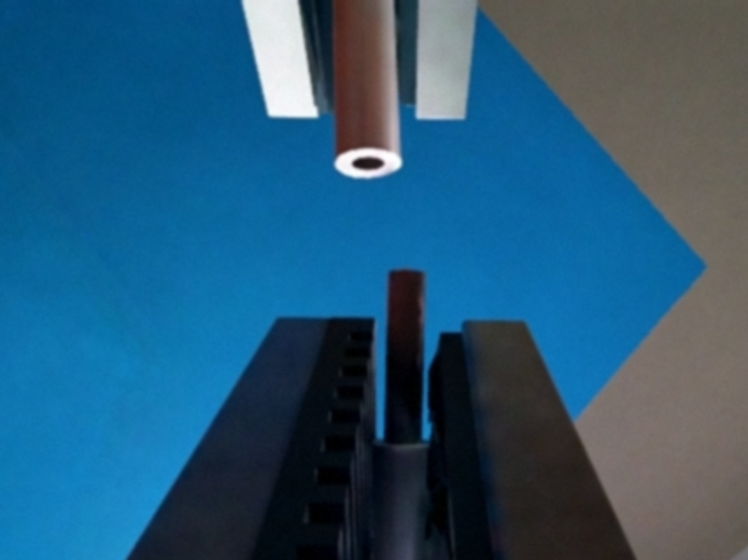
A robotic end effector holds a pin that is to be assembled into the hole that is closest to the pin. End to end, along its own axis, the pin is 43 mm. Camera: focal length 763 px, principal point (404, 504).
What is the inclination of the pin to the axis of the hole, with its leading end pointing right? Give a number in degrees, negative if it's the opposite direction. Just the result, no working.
0

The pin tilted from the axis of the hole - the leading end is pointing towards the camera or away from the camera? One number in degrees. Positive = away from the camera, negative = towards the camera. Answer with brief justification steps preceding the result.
If it were straight, the pin would be seen about 72° from end-on
It's seen about 85° from end-on
Its tail end leans 85 - 72 = 13° away from the camera, so its leading end points towards the camera
Final answer: -13

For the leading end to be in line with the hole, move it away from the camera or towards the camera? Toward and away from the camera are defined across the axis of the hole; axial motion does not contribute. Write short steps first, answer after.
Leading end at (406, 268), hole at (368, 162)
Gap along the axis ≈ 13.8 mm
Pushed straight in, it lands at (409, 106)
Its miss has a component of 56.9 px towards the camera
Scale that way ≈ 5.48 px/mm
Offset = 56.9 / 5.48 = 10.4 mm
Final answer: Away

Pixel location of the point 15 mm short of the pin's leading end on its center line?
(402, 444)

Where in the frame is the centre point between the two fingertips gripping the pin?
(399, 439)

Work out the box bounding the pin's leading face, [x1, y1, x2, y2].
[387, 266, 425, 269]

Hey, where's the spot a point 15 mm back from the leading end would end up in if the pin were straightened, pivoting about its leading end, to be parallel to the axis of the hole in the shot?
(403, 445)

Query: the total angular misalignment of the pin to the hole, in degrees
13
